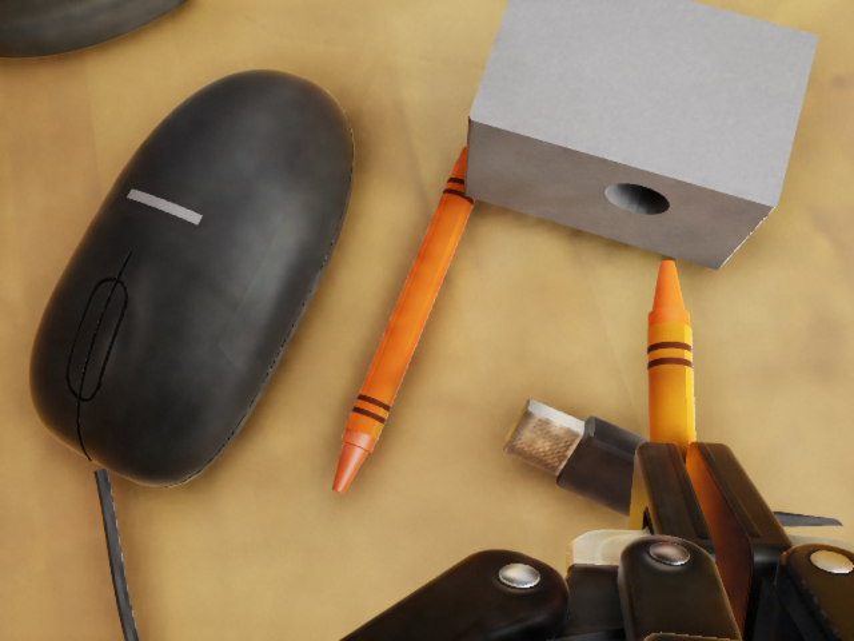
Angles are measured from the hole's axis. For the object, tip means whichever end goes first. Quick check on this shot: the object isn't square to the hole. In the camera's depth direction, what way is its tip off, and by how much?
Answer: Away from the camera, 5.2°

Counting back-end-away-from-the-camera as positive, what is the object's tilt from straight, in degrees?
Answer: -5.2 degrees

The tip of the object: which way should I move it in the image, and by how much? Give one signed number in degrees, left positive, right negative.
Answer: -14.7°

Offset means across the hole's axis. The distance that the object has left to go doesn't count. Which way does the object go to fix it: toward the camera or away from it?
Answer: Away from the camera, 1.3 mm.

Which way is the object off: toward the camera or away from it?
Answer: Toward the camera, 1.3 mm.

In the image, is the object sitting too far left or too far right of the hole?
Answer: Right

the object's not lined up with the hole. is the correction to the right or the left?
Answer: to the left
